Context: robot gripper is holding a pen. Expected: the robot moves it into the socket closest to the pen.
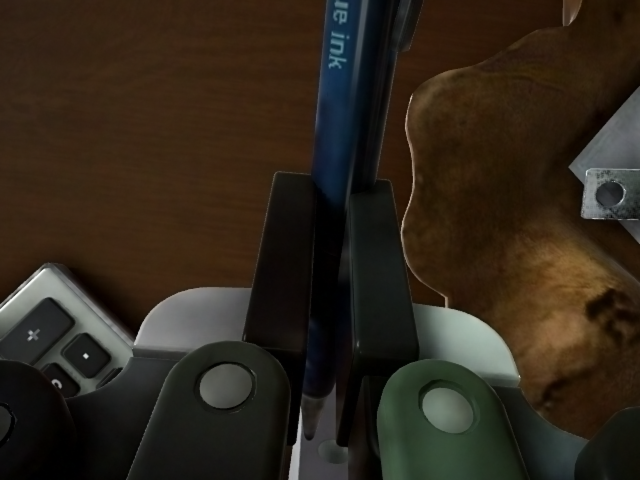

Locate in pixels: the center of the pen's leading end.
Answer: (308, 438)
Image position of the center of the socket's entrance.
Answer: (334, 451)
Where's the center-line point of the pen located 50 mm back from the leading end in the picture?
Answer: (332, 256)
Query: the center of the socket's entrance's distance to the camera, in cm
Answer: 12.2 cm
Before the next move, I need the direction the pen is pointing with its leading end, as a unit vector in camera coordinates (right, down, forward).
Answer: [-0.10, 0.86, 0.50]
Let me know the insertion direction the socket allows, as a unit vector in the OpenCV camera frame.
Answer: [-0.11, 0.95, 0.30]
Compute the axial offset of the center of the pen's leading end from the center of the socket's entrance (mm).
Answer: 2.5 mm
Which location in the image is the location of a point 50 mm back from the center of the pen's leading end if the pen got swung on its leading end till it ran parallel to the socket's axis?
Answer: (333, 232)
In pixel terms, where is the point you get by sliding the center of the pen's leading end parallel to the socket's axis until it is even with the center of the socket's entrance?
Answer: (307, 447)
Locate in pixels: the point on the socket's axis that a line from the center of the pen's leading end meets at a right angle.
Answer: (336, 442)
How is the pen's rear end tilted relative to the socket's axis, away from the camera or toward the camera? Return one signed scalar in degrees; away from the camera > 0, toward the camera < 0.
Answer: -12.5
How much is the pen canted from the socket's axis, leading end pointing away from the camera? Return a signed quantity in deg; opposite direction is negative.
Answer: +12.5
